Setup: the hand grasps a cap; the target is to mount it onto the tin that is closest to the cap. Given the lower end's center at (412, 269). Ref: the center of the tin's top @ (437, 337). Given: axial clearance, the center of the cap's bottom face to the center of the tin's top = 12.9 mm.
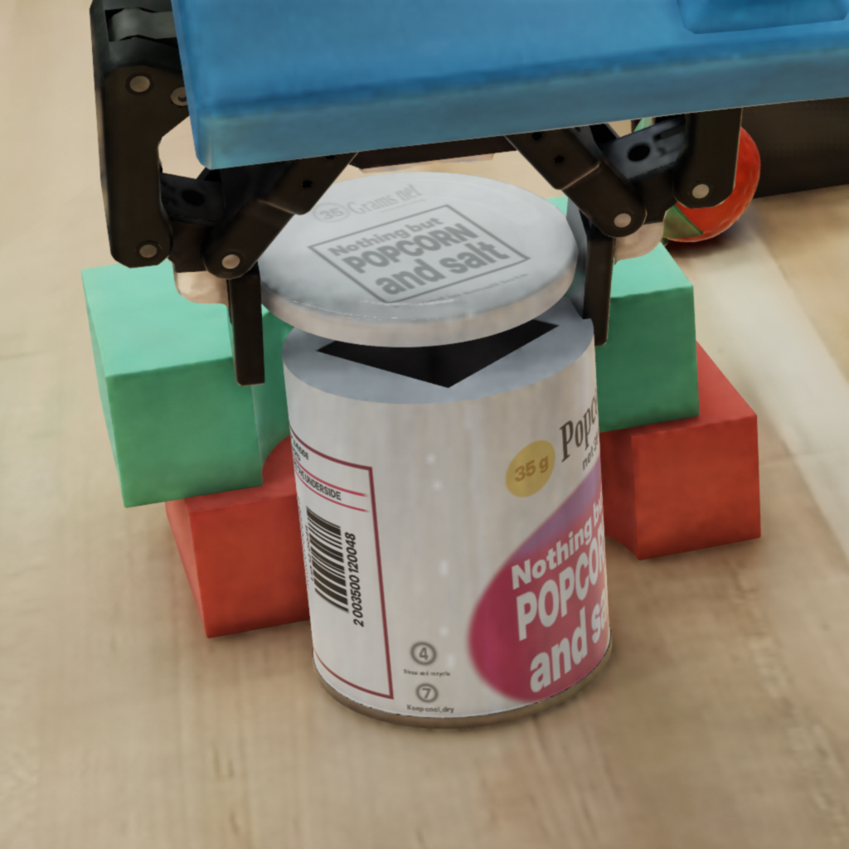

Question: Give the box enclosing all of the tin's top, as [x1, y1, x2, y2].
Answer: [282, 276, 593, 404]
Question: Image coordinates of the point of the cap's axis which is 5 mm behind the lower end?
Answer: (412, 250)
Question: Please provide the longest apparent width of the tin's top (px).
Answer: 312 px
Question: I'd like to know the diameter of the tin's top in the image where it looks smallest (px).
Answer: 125 px
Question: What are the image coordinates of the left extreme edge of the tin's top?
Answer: (280, 350)
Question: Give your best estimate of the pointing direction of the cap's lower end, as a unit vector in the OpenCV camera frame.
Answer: [0.03, 0.86, 0.51]
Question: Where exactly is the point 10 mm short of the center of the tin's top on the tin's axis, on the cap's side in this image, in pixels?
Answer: (433, 298)
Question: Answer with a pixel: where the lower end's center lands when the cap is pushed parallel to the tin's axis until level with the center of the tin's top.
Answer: (417, 318)
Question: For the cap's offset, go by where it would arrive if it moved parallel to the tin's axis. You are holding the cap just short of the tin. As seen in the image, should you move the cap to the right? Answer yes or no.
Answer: Yes
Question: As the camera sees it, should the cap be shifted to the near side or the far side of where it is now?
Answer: the near side
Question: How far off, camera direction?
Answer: 12.1 mm too far from the camera.
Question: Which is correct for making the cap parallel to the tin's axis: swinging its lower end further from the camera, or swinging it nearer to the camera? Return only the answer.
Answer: Nearer
